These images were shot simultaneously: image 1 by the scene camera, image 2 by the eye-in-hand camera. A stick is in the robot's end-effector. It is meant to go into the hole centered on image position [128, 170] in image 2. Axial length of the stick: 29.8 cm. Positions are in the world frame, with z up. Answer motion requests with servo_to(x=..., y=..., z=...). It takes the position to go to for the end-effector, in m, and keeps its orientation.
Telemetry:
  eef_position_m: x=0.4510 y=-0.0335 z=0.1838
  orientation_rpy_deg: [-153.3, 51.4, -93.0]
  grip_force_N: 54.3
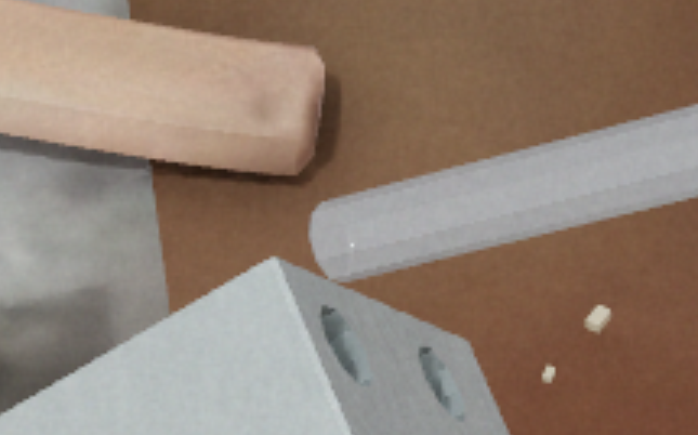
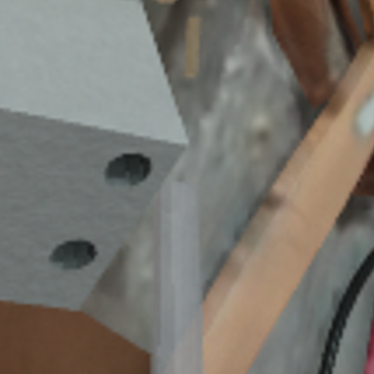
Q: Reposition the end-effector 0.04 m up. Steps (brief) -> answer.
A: Now at x=0.4510 y=-0.0335 z=0.1838
Move by x=0.0000 y=0.0000 z=0.0400
x: 0.4510 + 0.0000 = 0.4510
y: -0.0335 + 0.0000 = -0.0335
z: 0.1838 + 0.0400 = 0.2238
Final answer: servo_to(x=0.4510, y=-0.0335, z=0.2238)
